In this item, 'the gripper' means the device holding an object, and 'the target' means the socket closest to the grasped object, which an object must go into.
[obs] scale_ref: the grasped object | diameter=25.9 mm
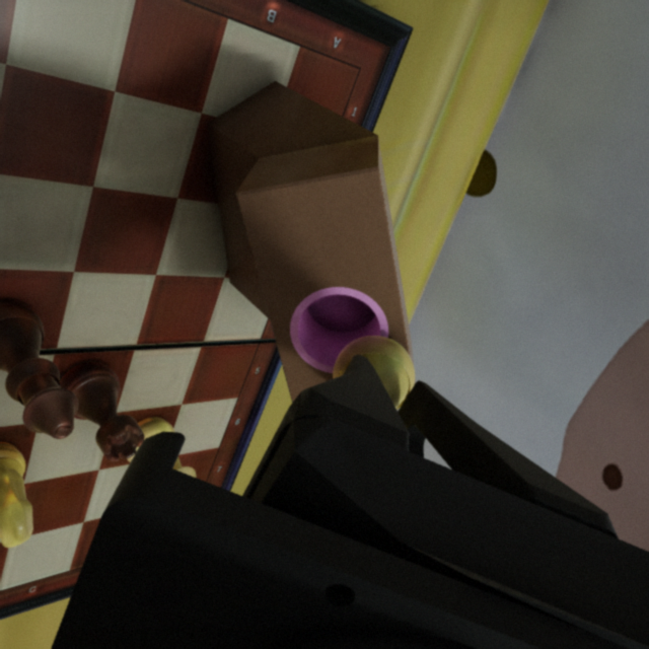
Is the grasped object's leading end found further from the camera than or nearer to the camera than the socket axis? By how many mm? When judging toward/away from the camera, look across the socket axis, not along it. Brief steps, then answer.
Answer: Leading end at (373, 368), socket at (339, 332)
Gap along the axis ≈ 3.4 mm
Pushed straight in, it lands at (374, 363)
Its miss has a component of 29.1 px further from the camera
Scale that way ≈ 2.68 px/mm
Offset = 29.1 / 2.68 = 10.9 mm
So: Further, 10.9 mm

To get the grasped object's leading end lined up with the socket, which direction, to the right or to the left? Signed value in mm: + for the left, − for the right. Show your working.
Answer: Leading end at (373, 368), socket at (339, 332)
Gap along the axis ≈ 3.4 mm
Pushed straight in, it lands at (374, 363)
Its miss has a component of 36.6 px to the right
Scale that way ≈ 3.09 px/mm
Offset = 36.6 / 3.09 = 11.8 mm
So: 11.8

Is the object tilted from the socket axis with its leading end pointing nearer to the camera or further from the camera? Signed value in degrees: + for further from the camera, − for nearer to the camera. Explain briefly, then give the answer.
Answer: Leading end at (373, 368)
10 mm back along its center line: (373, 384)
If it were straight, that would be at (373, 385)
The difference has a component of 0.8 px nearer to the camera
At about 2.73 px/mm, that's 0.8 / 2.73 = 0.3 mm
Its rear end leans asin(0.3 / 10) = 2° that way, so its leading end points further from the camera
So: 2

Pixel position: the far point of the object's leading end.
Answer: (371, 401)

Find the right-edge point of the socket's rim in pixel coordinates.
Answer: (380, 334)

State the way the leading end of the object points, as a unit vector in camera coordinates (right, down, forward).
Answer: [0.09, -0.44, 0.89]

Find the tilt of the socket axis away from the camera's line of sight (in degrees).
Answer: 29 deg

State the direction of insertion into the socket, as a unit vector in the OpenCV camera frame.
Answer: [0.07, -0.46, 0.88]
